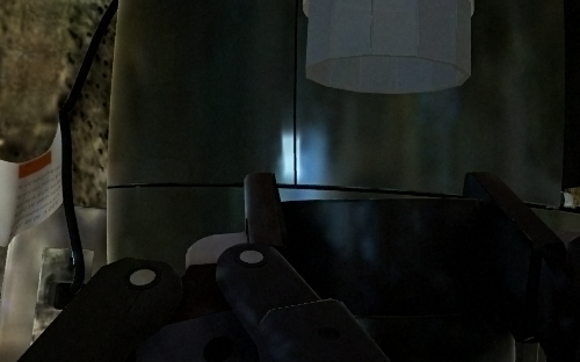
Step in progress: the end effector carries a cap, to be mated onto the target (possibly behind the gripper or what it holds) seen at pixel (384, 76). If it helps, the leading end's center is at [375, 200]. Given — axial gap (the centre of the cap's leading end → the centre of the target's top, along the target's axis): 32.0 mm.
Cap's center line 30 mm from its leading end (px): [383, 340]
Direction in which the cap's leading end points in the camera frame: [-0.02, -0.98, 0.21]
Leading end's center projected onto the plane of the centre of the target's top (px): [379, 64]
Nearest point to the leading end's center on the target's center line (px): [380, 204]
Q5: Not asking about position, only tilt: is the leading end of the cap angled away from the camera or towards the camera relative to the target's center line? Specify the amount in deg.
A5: Towards, 1°
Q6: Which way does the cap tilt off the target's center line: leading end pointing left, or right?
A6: Left
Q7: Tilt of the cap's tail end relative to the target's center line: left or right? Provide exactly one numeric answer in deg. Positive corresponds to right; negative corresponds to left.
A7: 5
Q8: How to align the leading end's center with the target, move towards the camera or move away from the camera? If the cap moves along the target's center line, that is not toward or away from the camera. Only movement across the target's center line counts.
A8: Away
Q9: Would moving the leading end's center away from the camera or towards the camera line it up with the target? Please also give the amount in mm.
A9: Away, 12 mm
